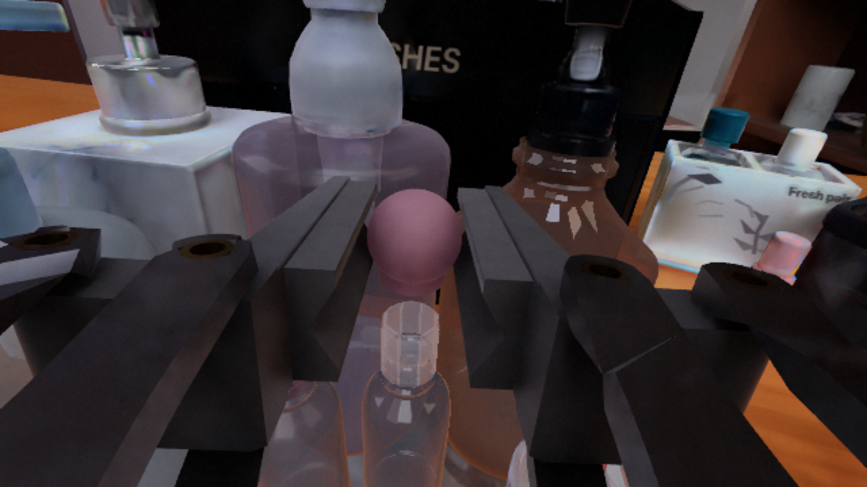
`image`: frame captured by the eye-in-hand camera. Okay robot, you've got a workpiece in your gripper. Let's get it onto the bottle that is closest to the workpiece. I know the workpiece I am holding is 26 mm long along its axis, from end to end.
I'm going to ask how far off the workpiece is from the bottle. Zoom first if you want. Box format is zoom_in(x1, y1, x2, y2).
zoom_in(280, 150, 550, 420)
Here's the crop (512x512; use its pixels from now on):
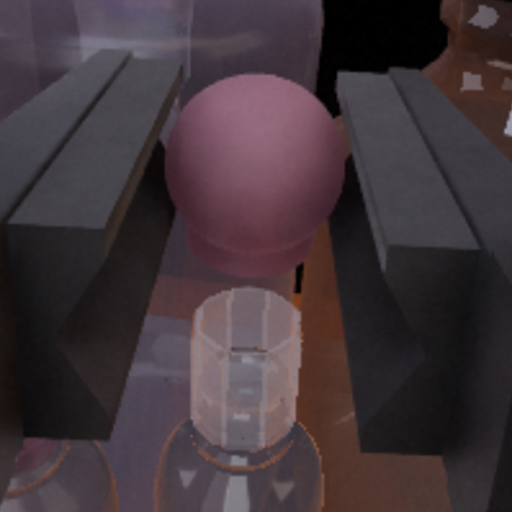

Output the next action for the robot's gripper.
Tilt the workpiece's top 4° away from the viewer, pivoting on its lower end. Then slide it straight on.
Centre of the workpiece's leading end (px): (251, 235)
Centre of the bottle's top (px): (248, 319)
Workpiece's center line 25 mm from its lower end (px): (259, 88)
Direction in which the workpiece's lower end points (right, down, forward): [-0.08, 0.82, 0.56]
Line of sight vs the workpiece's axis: 51°
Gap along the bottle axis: 16.5 mm
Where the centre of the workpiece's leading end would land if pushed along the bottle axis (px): (247, 319)
